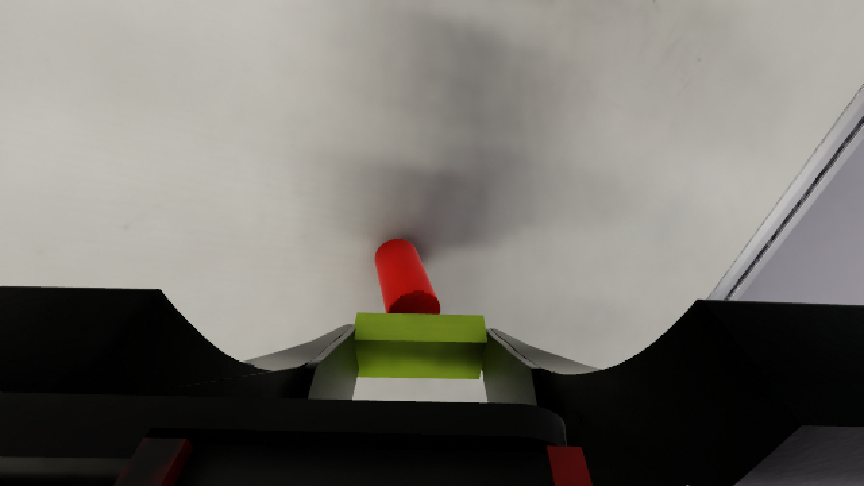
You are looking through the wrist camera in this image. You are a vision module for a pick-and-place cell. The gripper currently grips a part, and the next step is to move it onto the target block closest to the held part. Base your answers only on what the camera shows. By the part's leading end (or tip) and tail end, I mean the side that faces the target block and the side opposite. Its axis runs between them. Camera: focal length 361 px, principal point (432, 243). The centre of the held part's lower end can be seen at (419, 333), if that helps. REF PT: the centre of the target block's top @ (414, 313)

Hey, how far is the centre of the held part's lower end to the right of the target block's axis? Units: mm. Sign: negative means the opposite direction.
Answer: 0
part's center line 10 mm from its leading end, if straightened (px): (425, 350)
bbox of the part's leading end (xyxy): [356, 311, 483, 352]
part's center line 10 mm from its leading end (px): (419, 354)
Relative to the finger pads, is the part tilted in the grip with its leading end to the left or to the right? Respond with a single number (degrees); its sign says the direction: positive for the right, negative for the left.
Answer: 0
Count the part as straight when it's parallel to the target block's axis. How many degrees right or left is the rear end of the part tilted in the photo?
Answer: 16° left.
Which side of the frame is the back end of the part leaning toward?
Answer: Left
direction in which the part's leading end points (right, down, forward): [-0.01, -0.63, 0.78]
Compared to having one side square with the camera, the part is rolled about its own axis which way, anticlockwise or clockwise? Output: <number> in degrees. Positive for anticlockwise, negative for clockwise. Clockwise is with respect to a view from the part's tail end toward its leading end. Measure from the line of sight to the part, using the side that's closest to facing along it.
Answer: 0
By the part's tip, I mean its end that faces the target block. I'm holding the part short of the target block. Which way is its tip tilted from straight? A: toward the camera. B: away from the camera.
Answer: A
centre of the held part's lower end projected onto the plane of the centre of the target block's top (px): (413, 313)
